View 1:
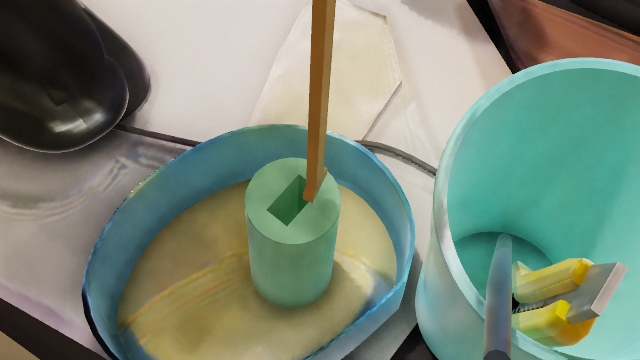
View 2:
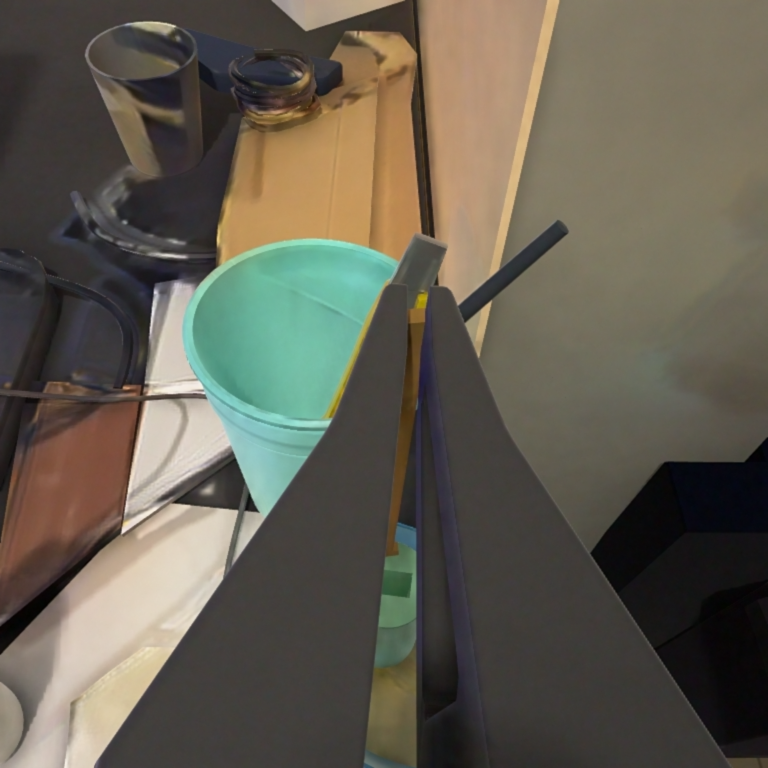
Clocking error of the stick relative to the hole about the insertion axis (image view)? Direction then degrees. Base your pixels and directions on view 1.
CCW 15 deg
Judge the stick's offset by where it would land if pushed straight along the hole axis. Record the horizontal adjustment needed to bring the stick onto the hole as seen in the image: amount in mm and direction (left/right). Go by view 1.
6 mm left
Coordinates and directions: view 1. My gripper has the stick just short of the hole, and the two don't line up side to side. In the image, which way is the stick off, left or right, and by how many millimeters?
Right, 6 mm
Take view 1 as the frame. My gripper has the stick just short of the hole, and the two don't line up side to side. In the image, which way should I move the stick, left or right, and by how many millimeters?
Left, 6 mm
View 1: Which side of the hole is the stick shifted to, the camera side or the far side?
The camera side, 1 mm.
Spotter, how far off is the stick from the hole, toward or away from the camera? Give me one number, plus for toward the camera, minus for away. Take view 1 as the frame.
+1 mm
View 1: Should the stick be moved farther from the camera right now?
Yes
